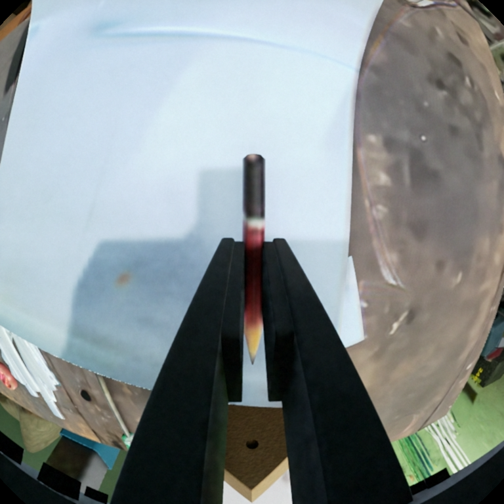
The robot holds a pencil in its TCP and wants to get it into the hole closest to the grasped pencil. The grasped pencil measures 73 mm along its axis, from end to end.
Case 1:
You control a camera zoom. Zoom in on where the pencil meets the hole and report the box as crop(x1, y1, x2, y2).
crop(110, 250, 330, 470)
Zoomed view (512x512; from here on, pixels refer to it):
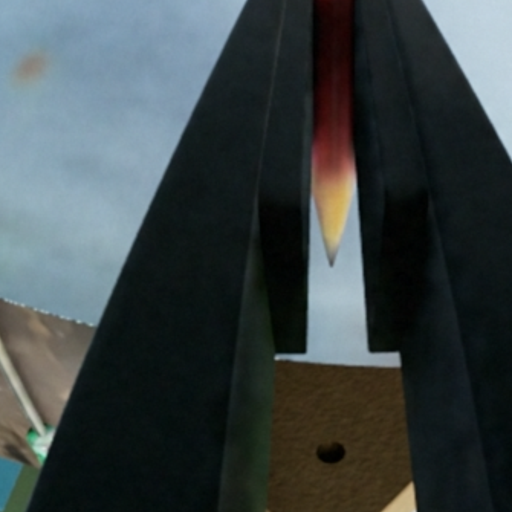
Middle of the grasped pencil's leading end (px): x=331, y=266
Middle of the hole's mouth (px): x=330, y=452
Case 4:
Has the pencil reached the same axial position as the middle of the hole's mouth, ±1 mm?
No
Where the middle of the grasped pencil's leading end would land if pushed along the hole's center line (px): x=331, y=457
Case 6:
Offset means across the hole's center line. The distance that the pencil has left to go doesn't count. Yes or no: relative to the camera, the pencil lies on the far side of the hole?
No
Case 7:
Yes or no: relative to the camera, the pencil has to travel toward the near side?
No
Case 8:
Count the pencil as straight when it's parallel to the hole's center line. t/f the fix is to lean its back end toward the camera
true
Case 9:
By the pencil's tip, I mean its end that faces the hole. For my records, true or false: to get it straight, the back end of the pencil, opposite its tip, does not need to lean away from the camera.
True
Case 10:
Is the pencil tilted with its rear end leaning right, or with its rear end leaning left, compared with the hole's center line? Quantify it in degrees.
Right, 1°
